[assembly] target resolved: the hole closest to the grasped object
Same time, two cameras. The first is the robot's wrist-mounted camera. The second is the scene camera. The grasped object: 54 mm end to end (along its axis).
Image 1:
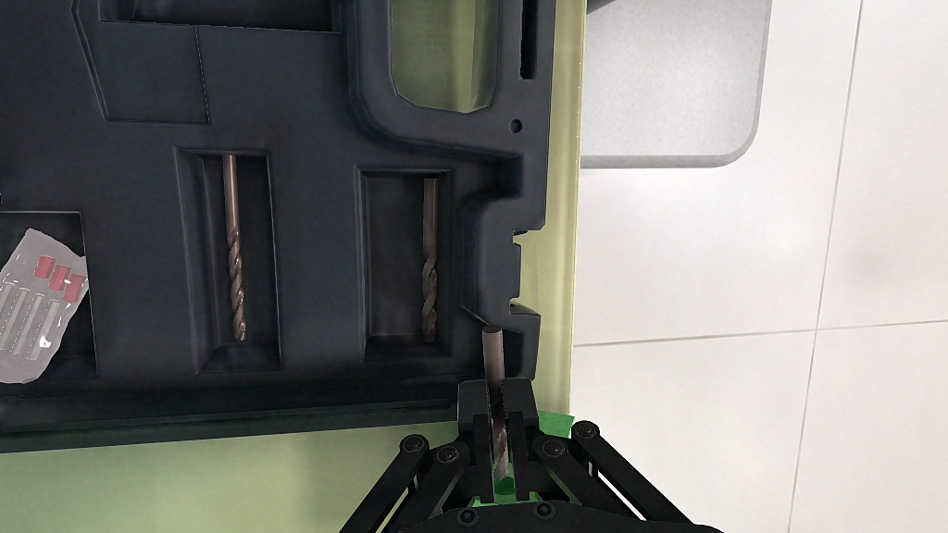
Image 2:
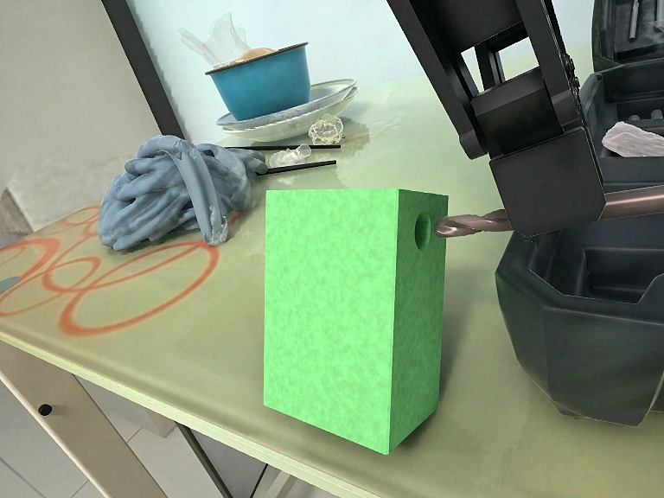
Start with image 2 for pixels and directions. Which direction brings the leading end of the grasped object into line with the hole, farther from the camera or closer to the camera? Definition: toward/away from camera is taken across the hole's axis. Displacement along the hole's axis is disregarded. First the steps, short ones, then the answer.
Image 2: leading end at [432, 229], hole at [423, 230]
Image 1: leading end at [501, 478], hole at [503, 485]
Let g be the gap along the axis, d the offset away from image 2's camera, and s the offset downward in image 2
s ≈ -0.5 mm
In image 2 it looks 2.6 mm out along the axis: 0.91 g + 0.4 d = 2.6
In image 1 it looks -0.7 mm across the axis (right is positive): -0.97 d + 0.26 s = -0.7
Solving: g = 2.6 mm, d = 0.6 mm
Answer: closer
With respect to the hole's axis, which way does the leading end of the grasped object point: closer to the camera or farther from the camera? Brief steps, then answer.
If it were straight, the grasped object would be seen about 67° from end-on
It's seen about 71° from end-on
Its tail end leans 71 - 67 = 4° farther from the camera, so its leading end points closer to the camera
Answer: closer
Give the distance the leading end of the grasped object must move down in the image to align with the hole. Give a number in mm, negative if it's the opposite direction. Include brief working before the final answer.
Leading end at [432, 229], hole at [423, 230]
Gap along the axis ≈ 2.5 mm
Pushed straight in, it lands at [424, 228]
Its miss has a component of 1.8 px up in the image
Scale that way ≈ 3.71 px/mm
Offset = 1.8 / 3.71 = 0.5 mm
Answer: 0.5
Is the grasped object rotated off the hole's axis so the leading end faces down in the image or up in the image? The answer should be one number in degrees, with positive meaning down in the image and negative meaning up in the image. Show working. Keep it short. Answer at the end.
Leading end at [432, 229]
30 mm back along its center line: [560, 212]
If it were straight, that would be at [559, 235]
The difference has a component of 22.4 px up in the image
At about 4.45 px/mm, that's 22.4 / 4.45 = 5.0 mm
Its tail end leans asin(5.0 / 30) = 10° that way, so its leading end points down in the image
Answer: 10
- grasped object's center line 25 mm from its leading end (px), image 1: [497, 413]
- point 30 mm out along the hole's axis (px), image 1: [508, 399]
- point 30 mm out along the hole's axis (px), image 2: [546, 236]
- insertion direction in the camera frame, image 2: [-0.81, -0.07, 0.59]
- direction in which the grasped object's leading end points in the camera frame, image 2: [-0.83, 0.10, 0.55]
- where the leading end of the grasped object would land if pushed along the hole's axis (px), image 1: [501, 485]
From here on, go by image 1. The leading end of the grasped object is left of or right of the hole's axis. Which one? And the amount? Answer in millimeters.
0.7 mm left
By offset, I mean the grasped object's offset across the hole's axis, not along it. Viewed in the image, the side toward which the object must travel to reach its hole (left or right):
Right
